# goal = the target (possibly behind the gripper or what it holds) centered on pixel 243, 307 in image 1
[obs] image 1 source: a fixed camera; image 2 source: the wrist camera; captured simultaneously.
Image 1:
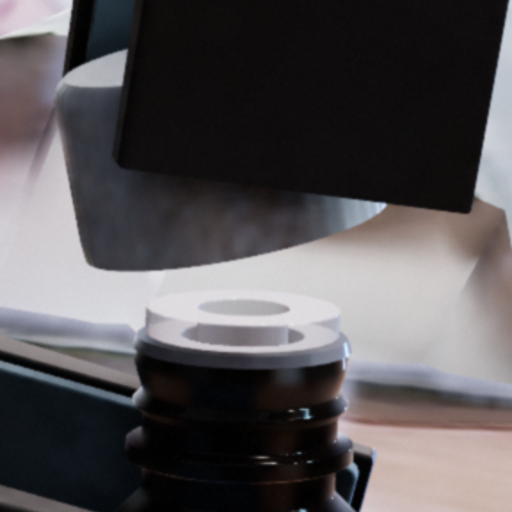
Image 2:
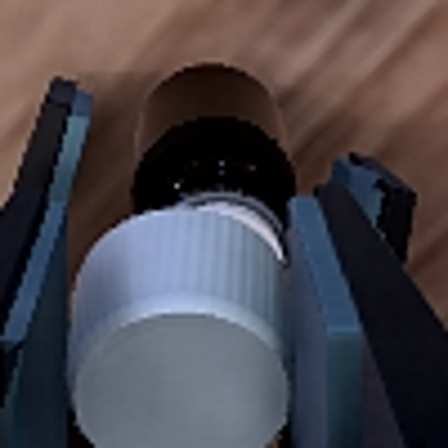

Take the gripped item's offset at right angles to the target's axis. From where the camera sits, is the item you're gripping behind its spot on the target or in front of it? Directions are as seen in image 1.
Behind

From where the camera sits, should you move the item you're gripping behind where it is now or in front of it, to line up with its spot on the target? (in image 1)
In front

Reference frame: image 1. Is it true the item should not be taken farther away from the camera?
Yes

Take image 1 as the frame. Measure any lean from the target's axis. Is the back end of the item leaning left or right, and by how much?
Left, 13°

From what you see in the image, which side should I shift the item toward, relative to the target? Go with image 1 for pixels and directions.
The right
